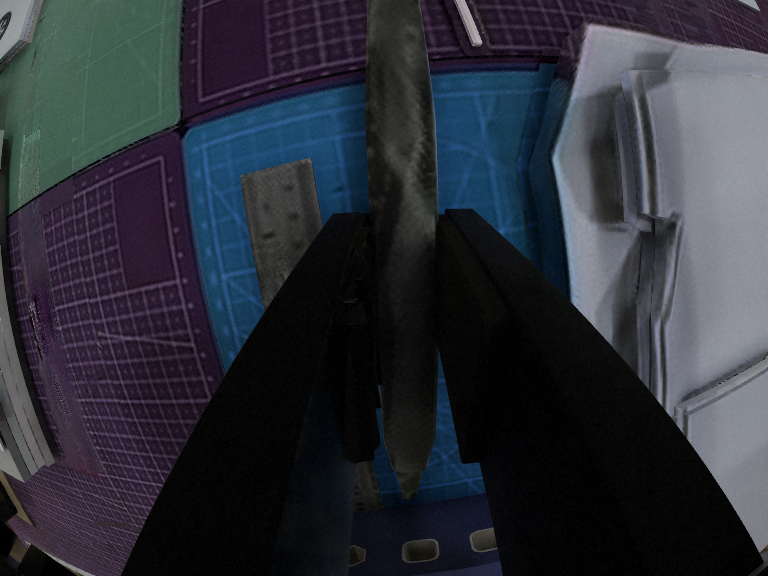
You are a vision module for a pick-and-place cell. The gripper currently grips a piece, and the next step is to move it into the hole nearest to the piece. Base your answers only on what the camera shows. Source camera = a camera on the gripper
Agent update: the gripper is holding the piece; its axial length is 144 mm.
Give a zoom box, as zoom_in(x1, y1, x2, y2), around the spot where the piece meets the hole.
zoom_in(300, 360, 510, 570)
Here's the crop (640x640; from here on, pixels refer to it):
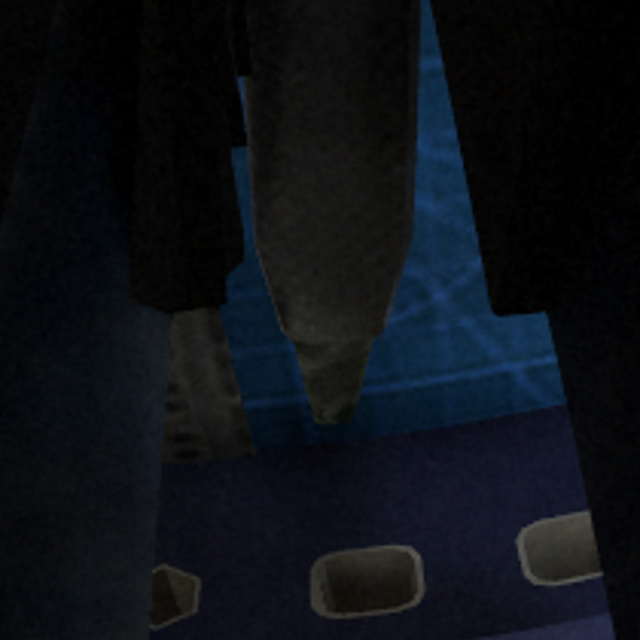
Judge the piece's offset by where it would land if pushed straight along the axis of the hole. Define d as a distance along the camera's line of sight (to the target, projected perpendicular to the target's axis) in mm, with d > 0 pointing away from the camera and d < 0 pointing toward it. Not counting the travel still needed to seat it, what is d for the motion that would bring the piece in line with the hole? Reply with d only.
2
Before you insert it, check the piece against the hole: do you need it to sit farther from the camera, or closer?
Farther
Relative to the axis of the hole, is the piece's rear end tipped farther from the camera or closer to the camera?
closer
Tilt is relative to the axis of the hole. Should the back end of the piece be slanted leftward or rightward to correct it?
It should be slanted leftward.
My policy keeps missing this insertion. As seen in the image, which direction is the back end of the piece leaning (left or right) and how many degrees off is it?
Right, 6 degrees
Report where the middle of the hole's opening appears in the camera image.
(366, 581)
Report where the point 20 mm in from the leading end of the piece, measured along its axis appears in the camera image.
(332, 293)
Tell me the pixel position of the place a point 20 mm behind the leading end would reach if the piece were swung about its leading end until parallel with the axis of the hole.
(305, 277)
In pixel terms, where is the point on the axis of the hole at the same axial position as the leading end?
(333, 410)
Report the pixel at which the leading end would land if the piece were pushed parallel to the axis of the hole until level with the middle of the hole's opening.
(367, 592)
